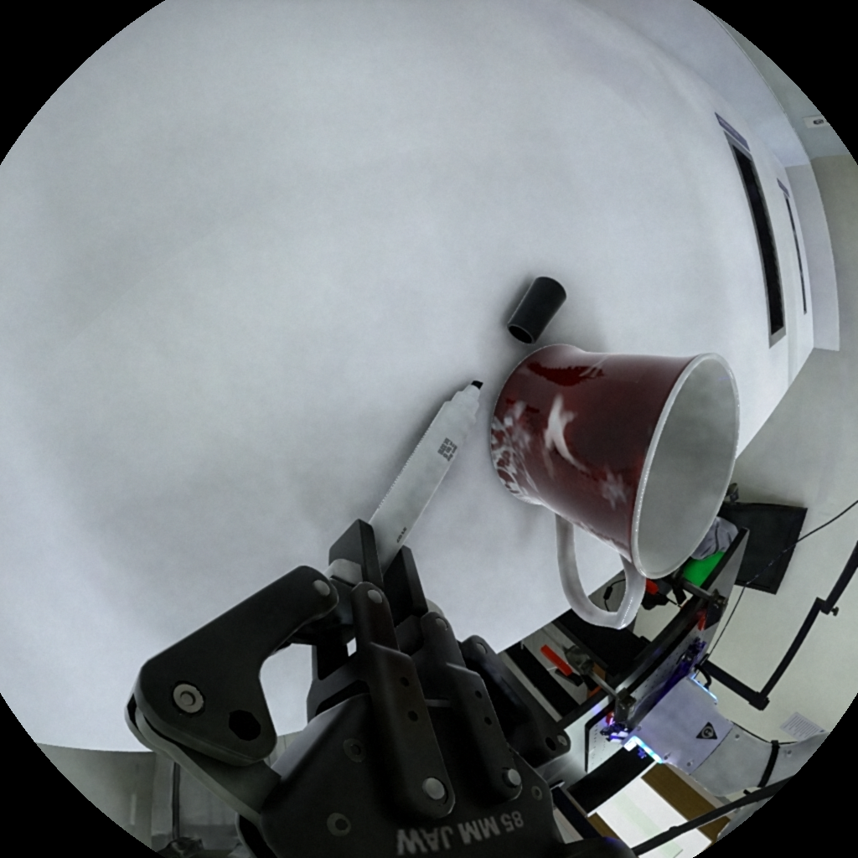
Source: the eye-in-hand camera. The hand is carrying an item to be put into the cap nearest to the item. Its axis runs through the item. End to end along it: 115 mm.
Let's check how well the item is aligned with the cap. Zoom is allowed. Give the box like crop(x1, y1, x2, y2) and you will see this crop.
crop(420, 290, 560, 430)
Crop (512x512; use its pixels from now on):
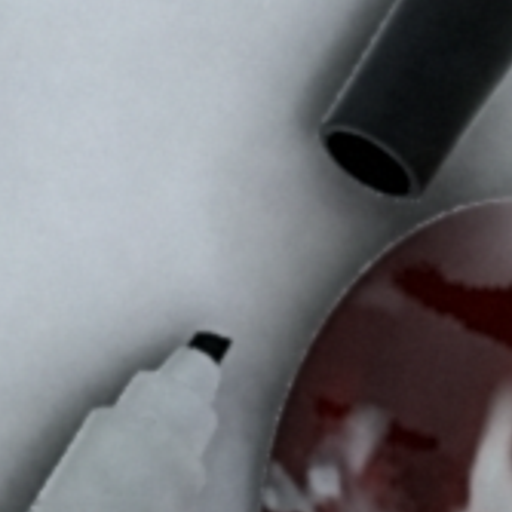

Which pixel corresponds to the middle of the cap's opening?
[369, 162]

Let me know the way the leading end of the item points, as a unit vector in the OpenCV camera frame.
[0.51, -0.80, 0.31]

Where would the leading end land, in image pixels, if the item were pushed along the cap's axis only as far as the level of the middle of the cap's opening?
[340, 158]

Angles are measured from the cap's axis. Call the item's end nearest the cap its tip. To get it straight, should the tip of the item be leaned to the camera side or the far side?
Lean it 15° to the camera side.

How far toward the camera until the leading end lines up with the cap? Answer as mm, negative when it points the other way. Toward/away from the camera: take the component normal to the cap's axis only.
4.4

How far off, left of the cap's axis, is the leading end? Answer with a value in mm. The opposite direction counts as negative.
3.5

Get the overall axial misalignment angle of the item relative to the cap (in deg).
16°
